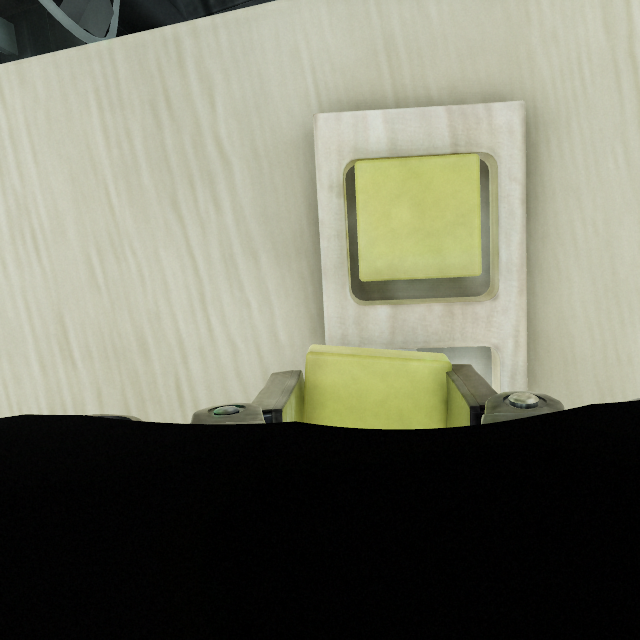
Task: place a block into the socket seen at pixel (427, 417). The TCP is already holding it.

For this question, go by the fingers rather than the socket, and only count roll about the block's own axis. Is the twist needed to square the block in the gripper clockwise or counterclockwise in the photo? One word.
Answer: counterclockwise
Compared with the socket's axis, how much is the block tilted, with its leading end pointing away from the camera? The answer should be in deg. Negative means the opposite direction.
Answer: 0
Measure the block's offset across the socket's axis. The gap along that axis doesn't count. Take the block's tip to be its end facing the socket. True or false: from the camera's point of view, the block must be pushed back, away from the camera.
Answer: True
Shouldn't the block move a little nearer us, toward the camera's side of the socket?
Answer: No
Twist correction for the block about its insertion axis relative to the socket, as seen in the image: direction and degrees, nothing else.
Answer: counterclockwise 6°
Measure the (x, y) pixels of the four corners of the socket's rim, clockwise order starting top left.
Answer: (352, 350), (500, 345), (502, 484), (357, 486)
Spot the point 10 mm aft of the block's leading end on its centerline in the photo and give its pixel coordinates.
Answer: (373, 427)
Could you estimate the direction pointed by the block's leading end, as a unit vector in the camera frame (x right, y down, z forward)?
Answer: [0.06, -0.14, 0.99]
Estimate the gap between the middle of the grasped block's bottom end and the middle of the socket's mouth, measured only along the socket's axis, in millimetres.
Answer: 25.3 mm
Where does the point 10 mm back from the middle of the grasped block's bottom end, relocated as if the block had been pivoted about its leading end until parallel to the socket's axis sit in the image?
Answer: (373, 426)
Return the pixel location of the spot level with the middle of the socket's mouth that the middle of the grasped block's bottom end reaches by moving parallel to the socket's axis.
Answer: (372, 388)
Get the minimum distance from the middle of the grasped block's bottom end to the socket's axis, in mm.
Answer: 17.1 mm
